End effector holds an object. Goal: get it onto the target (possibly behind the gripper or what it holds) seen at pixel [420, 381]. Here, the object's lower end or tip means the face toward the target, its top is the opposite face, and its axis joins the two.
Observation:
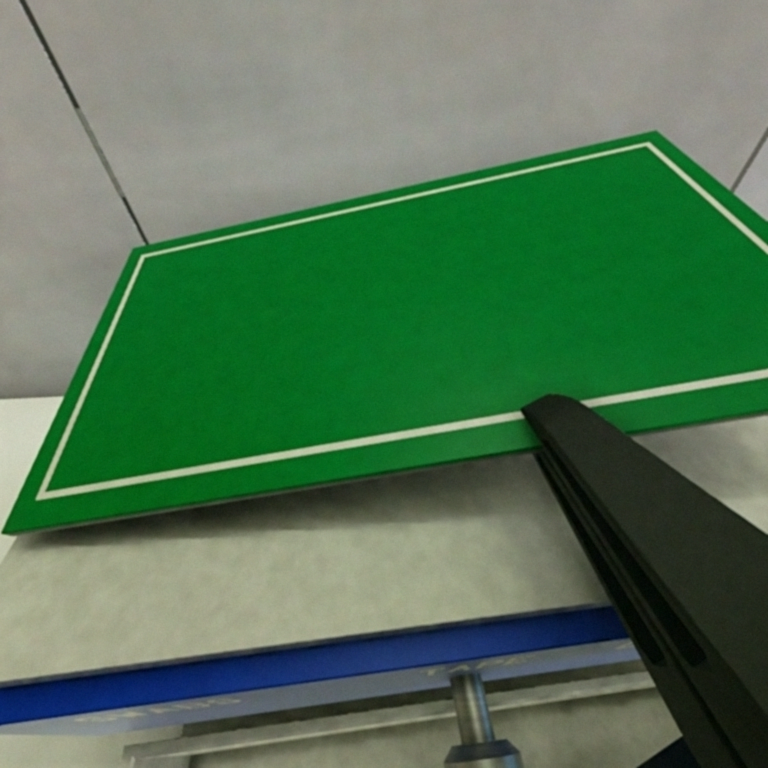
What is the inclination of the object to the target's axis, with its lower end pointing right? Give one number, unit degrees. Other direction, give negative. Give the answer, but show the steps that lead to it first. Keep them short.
Lower end at (398, 298)
10 mm back along its center line: (394, 275)
If it were straight, that would be at (398, 271)
The difference has a component of 3.7 px left
At about 3.04 px/mm, that's 3.7 / 3.04 = 1.2 mm
Its top leans asin(1.2 / 10) = 7° that way, so its lower end points right
Answer: 7
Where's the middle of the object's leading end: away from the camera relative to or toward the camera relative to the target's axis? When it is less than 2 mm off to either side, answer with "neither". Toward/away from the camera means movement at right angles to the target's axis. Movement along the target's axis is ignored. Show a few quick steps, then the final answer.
Lower end at (398, 298), target at (420, 381)
Gap along the axis ≈ 35.5 mm
Pushed straight on, it lands at (398, 371)
Its miss has a component of 9.6 px away from the camera
Scale that way ≈ 1.69 px/mm
Offset = 9.6 / 1.69 = 5.7 mm
Answer: Away
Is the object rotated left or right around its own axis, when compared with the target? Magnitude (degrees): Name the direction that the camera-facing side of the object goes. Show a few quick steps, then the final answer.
Across its lower end, its midline runs from (92, 359) to (753, 226)
Matched to the target, that would run from (90, 364) to (748, 222)
So it's rolled about 1° left
Answer: 1° left
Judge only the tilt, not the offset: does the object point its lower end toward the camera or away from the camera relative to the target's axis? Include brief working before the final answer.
Lower end at (398, 298)
10 mm back along its center line: (394, 275)
If it were straight, that would be at (398, 271)
The difference has a component of 3.1 px toward the camera
At about 1.52 px/mm, that's 3.1 / 1.52 = 2.0 mm
Its top leans asin(2.0 / 10) = 12° that way, so its lower end points away from the camera
Answer: Away
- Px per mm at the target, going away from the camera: 1.7
